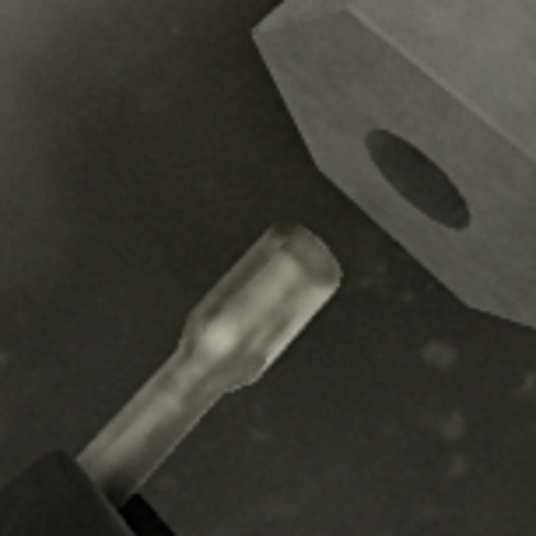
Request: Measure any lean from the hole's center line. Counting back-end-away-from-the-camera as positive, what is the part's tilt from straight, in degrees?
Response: -3 degrees
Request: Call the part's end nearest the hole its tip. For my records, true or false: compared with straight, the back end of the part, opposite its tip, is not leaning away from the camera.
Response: True
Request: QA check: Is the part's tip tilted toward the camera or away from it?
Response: The tip is tilted 3° away from the camera.
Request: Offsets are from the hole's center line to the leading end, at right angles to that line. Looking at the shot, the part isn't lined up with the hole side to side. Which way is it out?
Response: Left
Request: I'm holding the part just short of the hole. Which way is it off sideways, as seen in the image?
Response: Left.
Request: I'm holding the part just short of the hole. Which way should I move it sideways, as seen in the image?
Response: Right.
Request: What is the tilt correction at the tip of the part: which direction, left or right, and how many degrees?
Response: Right, 2°
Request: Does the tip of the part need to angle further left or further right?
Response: Further right
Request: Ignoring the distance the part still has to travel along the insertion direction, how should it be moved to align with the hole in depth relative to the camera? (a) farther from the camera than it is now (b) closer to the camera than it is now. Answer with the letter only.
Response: b
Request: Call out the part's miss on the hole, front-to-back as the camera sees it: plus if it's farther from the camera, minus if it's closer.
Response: +4.0 mm
